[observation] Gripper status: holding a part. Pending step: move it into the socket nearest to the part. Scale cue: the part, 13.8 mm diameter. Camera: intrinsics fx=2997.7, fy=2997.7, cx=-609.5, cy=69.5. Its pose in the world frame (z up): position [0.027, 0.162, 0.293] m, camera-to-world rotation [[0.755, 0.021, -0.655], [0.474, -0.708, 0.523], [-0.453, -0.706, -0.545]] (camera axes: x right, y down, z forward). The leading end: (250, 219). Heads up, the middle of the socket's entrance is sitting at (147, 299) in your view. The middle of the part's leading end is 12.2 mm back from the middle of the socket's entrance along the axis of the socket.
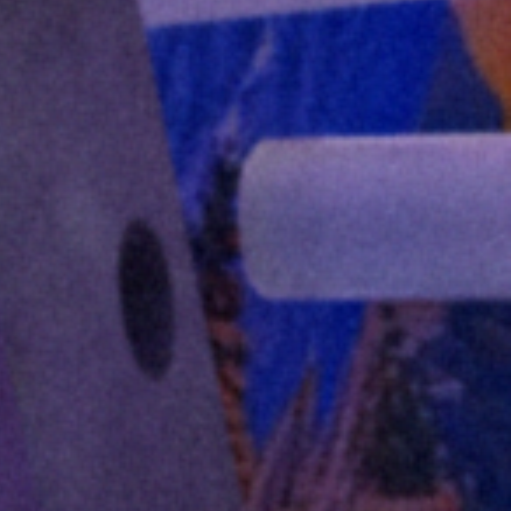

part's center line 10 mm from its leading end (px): (370, 217)
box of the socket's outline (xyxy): [118, 216, 174, 381]
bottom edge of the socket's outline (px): (157, 382)
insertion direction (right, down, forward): [-0.84, 0.13, 0.53]
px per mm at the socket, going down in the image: 11.1
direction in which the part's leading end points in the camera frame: [-0.89, 0.04, 0.46]
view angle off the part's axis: 79 degrees
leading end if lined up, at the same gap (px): (280, 286)
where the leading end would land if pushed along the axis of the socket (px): (115, 233)
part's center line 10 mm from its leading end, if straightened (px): (367, 207)
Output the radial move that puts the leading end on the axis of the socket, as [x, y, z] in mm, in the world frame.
[0.0, 0.2, -9.0]
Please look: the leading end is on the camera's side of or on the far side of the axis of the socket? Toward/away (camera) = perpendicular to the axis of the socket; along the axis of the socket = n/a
camera's side
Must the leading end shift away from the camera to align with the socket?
yes
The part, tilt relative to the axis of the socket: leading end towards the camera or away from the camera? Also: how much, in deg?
5 degrees towards
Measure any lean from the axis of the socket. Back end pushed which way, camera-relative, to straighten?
Toward the camera.
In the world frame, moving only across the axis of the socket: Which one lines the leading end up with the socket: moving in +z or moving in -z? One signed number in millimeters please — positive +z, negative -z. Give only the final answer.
-9.0
